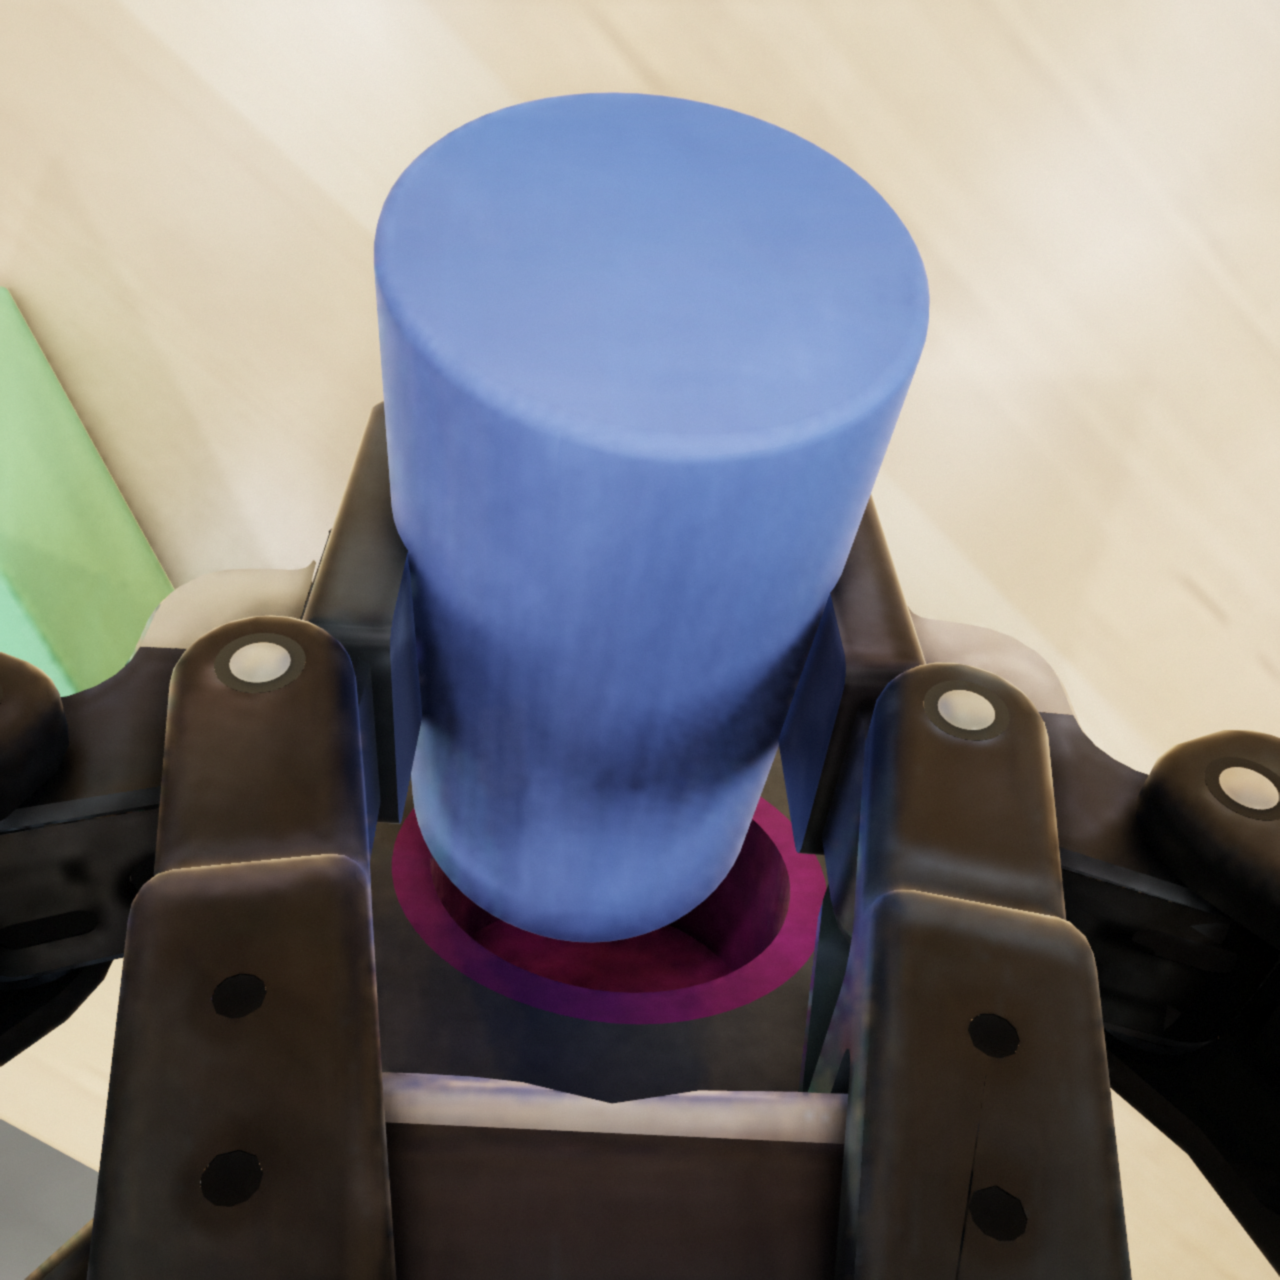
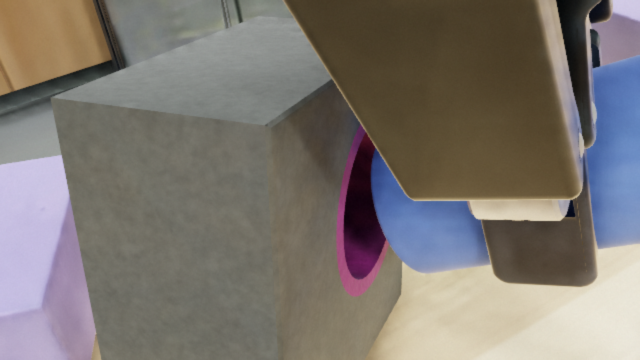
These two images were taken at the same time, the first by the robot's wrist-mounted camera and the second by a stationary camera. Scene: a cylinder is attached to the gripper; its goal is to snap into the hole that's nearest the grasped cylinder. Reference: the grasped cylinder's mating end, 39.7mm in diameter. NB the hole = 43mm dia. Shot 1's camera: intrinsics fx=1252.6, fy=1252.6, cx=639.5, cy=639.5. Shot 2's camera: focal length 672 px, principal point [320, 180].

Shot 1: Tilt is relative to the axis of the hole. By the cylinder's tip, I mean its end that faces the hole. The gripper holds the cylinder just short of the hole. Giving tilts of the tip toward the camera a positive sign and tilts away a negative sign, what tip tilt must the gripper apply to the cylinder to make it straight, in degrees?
+27°
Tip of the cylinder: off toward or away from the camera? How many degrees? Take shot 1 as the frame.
Away, 27°
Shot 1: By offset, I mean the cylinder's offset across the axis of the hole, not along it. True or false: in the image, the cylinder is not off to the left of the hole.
False
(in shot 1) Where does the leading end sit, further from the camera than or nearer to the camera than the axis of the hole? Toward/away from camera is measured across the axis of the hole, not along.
Further
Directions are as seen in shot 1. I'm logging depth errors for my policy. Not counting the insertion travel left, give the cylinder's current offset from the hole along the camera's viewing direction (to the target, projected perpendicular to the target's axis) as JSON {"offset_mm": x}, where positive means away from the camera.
{"offset_mm": 2}
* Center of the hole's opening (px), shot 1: [612, 863]
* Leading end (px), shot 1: [583, 785]
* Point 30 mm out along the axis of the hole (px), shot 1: [639, 640]
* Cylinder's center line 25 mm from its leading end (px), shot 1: [599, 663]
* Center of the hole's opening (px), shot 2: [373, 198]
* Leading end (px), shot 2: [412, 200]
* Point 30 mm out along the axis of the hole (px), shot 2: [489, 217]
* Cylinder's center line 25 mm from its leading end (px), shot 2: [500, 178]
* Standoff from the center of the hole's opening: 9 mm
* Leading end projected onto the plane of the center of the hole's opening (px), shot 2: [379, 194]
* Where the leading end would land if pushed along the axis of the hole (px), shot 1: [576, 849]
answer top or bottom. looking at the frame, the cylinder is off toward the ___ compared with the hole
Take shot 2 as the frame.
top
